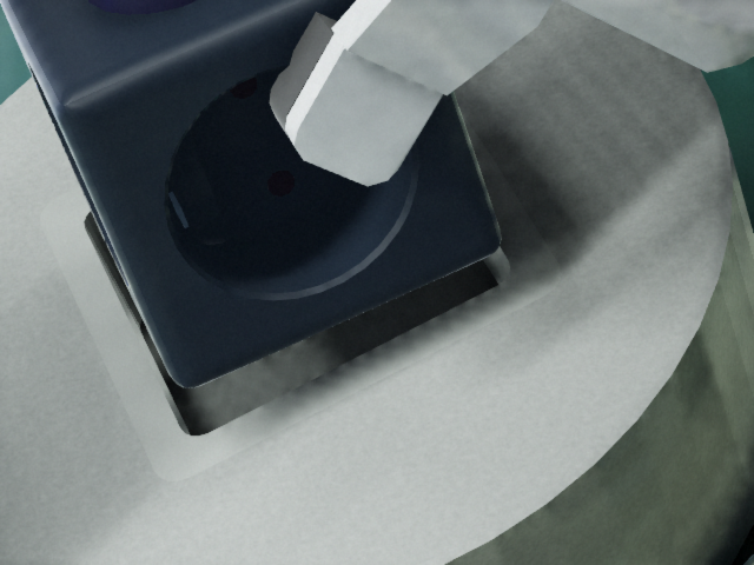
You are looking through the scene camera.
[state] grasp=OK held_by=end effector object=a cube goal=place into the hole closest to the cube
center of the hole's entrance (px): (290,243)
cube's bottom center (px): (299,248)
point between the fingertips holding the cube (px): (253,64)
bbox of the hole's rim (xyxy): [78, 61, 519, 443]
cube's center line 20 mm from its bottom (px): (261,150)
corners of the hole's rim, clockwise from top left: (78,215), (384,61), (519,274), (187,443)
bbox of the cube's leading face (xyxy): [110, 111, 504, 399]
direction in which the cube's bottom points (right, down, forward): [0.29, 0.78, 0.55]
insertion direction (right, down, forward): [0.27, 0.63, 0.73]
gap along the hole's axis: 7.5 mm
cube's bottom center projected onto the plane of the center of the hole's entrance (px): (312,276)
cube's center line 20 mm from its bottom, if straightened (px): (262,168)

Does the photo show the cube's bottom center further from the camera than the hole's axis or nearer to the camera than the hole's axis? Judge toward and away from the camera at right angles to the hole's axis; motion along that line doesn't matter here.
nearer

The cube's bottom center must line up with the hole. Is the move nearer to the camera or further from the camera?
further

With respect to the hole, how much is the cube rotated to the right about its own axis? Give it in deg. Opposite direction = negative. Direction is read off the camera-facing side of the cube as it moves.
0

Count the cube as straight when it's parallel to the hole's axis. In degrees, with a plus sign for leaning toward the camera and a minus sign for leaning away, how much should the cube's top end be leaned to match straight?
+13°

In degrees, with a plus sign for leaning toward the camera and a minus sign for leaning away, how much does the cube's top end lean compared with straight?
-13°

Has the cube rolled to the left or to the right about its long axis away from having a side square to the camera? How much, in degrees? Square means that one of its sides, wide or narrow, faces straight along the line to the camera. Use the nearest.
right, 5°
